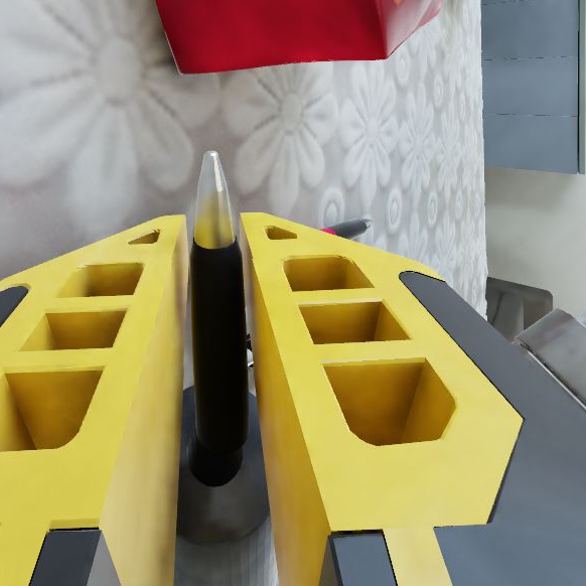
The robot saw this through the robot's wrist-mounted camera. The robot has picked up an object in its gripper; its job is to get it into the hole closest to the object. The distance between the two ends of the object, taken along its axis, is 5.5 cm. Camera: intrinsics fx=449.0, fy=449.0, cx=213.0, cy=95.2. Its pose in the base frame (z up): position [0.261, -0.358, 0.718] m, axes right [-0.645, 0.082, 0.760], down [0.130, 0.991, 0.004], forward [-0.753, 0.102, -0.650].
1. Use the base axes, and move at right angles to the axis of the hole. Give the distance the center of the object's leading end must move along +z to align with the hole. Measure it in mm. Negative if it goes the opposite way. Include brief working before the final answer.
Move right ≈ -1.9 mm, along [-0.68, 0.03, 0.74]
Move farther from the camera ≈ 0.3 mm, along [-0.69, -0.37, -0.62]
z: -1.9 × 0.74 + 0.3 × -0.62 = -1.6 mm
Answer: -1.6
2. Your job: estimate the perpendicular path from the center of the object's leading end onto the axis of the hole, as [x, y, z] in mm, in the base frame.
[1.1, -0.2, -1.6]
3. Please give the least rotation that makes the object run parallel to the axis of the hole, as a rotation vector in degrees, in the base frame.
[-11, 1, 12]
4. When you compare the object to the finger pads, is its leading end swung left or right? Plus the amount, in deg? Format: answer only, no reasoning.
0°
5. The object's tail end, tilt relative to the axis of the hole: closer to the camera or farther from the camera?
Farther
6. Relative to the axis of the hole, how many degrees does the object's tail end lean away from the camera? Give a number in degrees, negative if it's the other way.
16
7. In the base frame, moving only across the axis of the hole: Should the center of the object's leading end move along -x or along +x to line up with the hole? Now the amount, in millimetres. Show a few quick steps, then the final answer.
Move right ≈ -1.9 mm, along [-0.68, 0.03, 0.74]
Move farther from the camera ≈ 0.3 mm, along [-0.69, -0.37, -0.62]
x: -1.9 × -0.68 + 0.3 × -0.69 = 1.1 mm
Answer: 1.1 mm +x
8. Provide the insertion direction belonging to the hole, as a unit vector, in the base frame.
[-0.25, 0.93, -0.27]
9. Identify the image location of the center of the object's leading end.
[222, 427]
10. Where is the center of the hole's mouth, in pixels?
[213, 451]
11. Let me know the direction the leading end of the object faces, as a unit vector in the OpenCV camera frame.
[0.04, 0.98, 0.19]
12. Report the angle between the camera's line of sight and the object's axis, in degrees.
43
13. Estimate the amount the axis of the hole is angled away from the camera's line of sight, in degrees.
24
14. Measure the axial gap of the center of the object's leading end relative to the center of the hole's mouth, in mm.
9.2
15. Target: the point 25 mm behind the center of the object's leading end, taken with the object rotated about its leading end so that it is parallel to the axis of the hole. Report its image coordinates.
[218, 344]
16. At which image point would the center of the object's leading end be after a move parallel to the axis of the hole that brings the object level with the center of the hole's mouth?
[223, 452]
